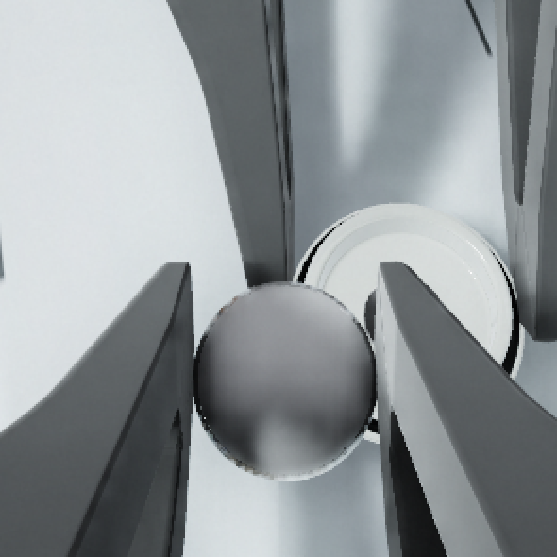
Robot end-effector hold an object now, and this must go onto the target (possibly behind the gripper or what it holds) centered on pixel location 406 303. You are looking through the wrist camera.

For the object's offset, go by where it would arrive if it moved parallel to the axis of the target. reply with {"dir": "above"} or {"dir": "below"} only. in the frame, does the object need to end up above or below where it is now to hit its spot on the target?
{"dir": "above"}

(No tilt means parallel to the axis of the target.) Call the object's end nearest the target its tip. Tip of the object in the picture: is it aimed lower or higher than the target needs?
higher

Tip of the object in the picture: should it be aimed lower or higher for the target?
lower

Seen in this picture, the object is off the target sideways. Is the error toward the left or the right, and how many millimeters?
Toward the left, 14.4 mm

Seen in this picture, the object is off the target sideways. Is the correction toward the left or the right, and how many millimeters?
Toward the right, 14.4 mm
